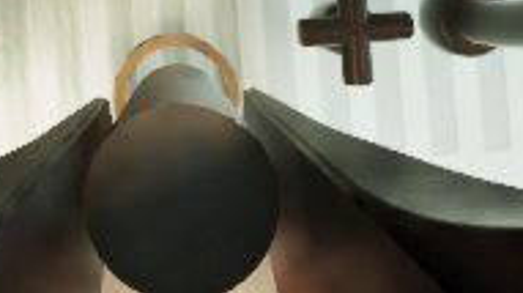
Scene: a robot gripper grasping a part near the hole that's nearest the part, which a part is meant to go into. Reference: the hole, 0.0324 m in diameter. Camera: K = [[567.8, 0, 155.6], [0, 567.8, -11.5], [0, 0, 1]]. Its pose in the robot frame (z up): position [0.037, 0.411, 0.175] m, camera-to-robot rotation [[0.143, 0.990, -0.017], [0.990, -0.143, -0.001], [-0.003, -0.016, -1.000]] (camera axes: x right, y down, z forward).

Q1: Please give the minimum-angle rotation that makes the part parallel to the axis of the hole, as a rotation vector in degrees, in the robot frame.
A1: [-1, 3, 0]

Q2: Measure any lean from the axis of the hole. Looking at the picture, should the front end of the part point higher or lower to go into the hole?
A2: higher

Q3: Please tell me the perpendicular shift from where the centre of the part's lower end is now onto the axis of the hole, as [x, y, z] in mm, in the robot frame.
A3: [-2.5, 0.2, 0.0]

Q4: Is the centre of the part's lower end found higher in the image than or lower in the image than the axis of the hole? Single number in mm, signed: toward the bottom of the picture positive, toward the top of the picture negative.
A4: 2

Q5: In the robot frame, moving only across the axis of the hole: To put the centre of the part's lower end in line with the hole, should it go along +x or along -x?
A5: -x
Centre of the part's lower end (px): [178, 112]
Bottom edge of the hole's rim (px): [176, 150]
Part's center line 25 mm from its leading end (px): [178, 126]
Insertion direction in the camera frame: [0.00, 0.02, 1.00]
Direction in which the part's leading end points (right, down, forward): [0.03, 0.07, 1.00]
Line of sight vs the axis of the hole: 10.1°

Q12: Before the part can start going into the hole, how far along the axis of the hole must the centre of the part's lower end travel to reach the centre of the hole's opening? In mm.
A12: Unclear from nearly end-on: roughly 2 to 21 mm. A side view would settle it.
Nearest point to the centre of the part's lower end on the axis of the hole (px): [177, 103]
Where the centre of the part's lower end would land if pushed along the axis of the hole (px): [177, 106]
